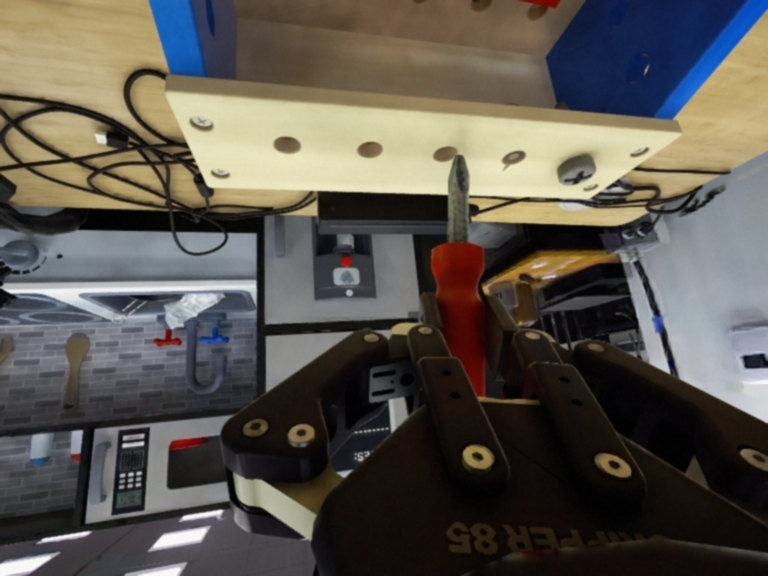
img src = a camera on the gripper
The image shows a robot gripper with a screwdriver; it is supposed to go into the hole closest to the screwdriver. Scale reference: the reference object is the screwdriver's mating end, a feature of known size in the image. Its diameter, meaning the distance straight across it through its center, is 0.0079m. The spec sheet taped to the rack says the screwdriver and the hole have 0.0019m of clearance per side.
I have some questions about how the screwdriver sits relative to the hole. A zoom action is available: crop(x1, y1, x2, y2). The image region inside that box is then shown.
crop(420, 100, 520, 200)
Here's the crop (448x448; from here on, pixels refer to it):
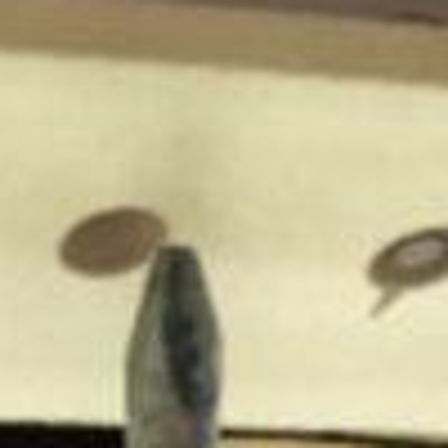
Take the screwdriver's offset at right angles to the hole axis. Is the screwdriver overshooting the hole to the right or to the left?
right
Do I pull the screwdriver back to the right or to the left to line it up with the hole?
left
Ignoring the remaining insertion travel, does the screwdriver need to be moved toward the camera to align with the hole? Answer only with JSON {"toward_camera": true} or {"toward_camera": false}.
{"toward_camera": false}
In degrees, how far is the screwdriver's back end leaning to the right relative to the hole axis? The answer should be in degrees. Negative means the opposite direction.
-8.6
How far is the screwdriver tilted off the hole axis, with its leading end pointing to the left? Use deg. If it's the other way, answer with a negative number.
-8.6
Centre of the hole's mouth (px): (113, 244)
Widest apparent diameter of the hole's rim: 106 px
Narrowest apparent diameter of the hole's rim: 60 px
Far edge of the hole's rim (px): (119, 272)
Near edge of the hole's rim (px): (108, 213)
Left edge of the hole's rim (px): (62, 256)
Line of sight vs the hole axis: 56.3 degrees
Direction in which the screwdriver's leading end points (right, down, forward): [0.07, -0.97, 0.25]
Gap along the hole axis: 4.1 mm
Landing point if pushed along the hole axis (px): (170, 222)
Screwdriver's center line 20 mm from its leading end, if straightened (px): (200, 408)
